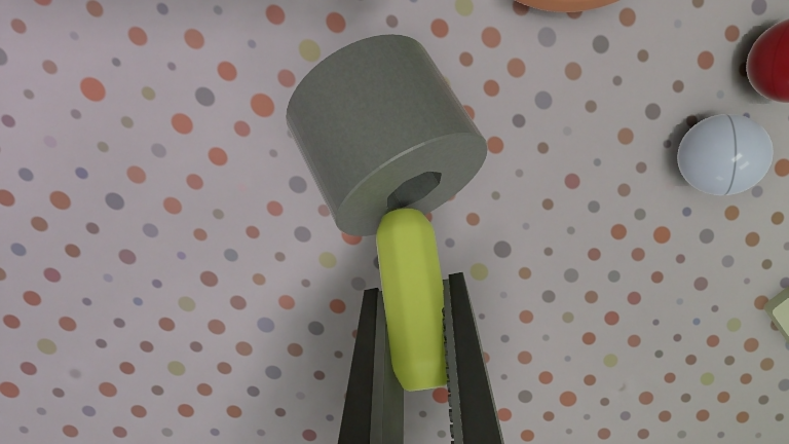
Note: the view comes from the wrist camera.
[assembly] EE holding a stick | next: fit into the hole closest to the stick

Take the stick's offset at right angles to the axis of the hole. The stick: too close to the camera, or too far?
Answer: Too far
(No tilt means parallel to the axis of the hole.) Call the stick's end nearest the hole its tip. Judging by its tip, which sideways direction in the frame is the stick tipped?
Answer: Right
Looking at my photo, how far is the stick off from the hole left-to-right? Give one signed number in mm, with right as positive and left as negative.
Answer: -7.2 mm
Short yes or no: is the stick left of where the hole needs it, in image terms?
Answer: Yes
